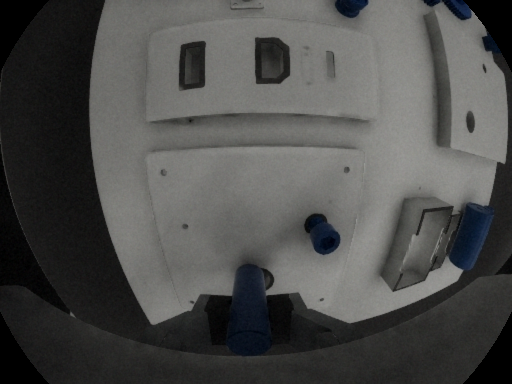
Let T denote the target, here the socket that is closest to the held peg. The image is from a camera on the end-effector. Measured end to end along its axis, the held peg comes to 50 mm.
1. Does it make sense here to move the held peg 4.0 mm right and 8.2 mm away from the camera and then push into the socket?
No. Swing the held peg's tail end 10.6° away from the camera, pivoting on its leading end. Then make that move, and slide it straight in.
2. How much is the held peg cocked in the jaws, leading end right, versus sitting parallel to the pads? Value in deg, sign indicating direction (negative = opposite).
0.1
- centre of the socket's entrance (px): (256, 281)
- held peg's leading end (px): (249, 275)
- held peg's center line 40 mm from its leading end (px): (249, 326)
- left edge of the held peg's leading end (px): (234, 275)
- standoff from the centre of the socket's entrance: 4.1 mm
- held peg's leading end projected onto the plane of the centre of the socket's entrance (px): (249, 271)
